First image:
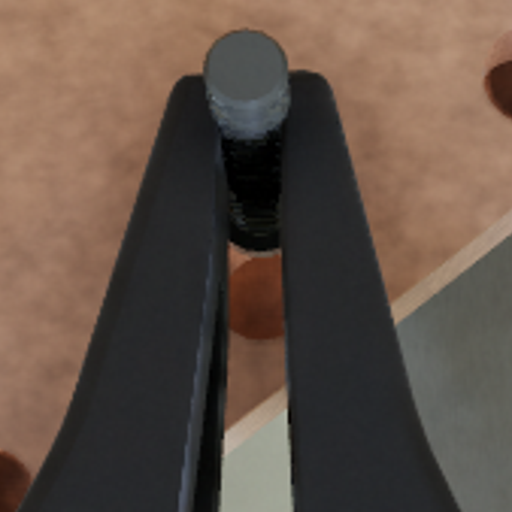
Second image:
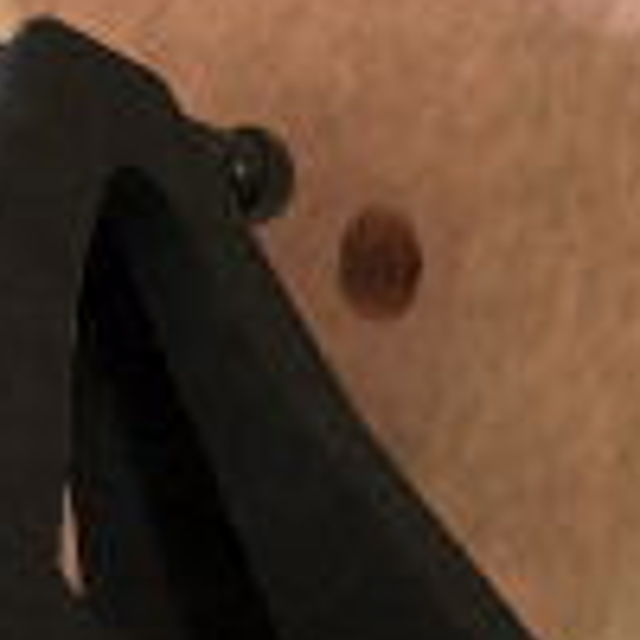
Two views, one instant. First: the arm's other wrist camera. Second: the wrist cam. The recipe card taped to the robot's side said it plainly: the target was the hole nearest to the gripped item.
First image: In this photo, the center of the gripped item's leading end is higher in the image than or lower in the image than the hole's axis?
Higher
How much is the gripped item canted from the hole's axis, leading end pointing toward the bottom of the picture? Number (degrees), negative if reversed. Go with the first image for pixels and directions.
6
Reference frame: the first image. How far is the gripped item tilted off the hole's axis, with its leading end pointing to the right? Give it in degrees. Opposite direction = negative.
-3
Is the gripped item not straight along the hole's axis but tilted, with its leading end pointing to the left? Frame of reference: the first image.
Yes
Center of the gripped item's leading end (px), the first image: [261, 216]
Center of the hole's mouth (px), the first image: [261, 288]
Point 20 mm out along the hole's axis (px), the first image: [245, 264]
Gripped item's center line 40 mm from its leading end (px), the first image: [246, 71]
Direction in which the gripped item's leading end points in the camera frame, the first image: [0.09, 0.28, 0.96]
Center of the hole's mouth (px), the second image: [378, 264]
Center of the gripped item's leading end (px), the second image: [271, 184]
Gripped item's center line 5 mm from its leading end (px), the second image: [230, 168]
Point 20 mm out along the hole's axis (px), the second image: [217, 231]
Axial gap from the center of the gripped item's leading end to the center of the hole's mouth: 12 mm
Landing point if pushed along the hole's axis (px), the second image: [365, 205]
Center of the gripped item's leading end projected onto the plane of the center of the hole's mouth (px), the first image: [270, 234]
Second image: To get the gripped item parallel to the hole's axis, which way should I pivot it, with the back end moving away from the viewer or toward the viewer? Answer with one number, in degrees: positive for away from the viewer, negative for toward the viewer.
-2
